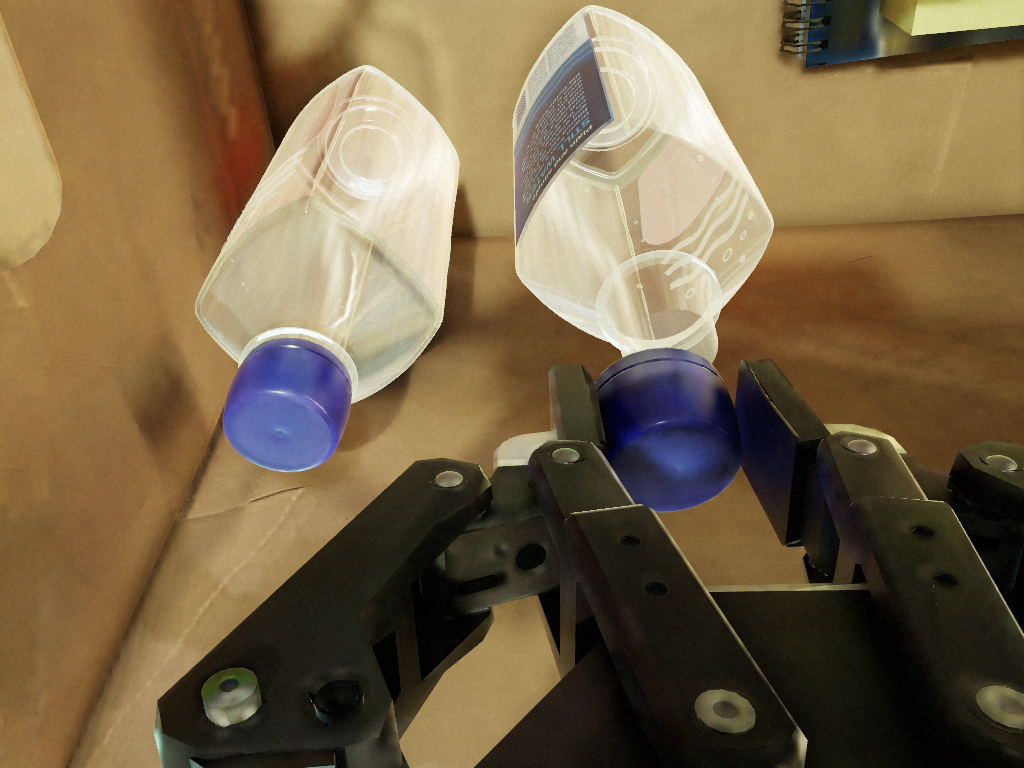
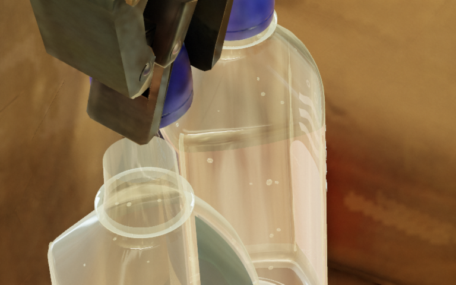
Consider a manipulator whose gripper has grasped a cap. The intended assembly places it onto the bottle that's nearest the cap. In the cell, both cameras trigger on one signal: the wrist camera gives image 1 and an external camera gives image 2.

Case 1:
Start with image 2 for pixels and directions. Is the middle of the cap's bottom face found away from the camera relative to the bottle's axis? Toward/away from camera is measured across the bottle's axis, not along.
Yes
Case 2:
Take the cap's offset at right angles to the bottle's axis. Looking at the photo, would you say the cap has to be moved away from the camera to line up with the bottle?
No
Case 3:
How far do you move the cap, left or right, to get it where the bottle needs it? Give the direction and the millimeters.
4 mm left
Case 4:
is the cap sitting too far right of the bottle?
yes
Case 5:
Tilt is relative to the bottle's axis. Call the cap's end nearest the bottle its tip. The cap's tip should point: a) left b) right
a
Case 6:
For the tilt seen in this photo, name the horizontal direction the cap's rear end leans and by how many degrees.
Left, 3°
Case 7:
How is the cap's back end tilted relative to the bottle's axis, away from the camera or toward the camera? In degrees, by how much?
1° away
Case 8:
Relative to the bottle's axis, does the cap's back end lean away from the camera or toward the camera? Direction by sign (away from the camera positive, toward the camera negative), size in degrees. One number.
1
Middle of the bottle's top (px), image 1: [670, 349]
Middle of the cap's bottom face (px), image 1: [654, 397]
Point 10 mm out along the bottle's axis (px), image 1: [677, 375]
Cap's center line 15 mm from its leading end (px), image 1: [665, 446]
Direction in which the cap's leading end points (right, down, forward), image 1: [-0.02, -0.67, 0.74]
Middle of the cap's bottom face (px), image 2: [145, 102]
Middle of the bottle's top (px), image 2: [139, 158]
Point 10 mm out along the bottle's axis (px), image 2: [136, 133]
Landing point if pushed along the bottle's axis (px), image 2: [150, 146]
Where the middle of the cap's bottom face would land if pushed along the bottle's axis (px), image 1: [644, 349]
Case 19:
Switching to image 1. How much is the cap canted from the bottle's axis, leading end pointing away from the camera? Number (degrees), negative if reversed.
-4
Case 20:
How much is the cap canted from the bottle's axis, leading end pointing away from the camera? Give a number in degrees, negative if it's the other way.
-4
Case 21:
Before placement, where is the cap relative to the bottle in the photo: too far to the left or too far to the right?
It's too far to the left.
